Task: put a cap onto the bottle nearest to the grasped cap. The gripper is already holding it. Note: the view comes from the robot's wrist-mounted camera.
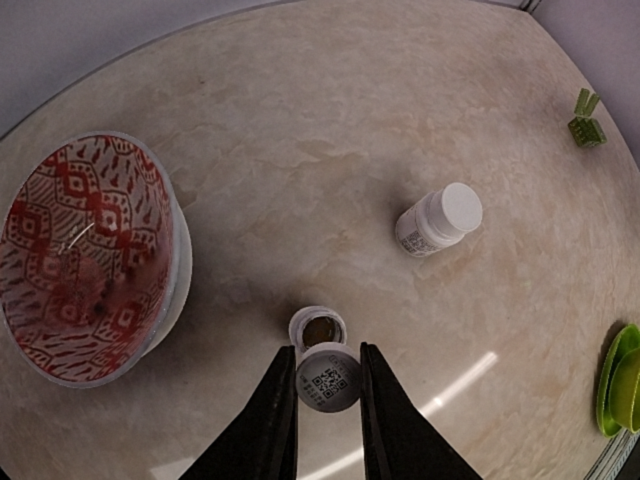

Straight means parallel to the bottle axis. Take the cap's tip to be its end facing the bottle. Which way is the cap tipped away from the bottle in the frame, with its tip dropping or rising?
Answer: rising

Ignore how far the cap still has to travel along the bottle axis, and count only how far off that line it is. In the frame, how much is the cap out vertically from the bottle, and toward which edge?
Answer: 12.8 mm, toward the bottom edge

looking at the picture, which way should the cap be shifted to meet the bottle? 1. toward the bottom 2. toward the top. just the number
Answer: 2

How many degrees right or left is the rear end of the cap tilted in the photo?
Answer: 10° left.

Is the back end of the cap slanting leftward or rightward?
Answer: It slants leftward.
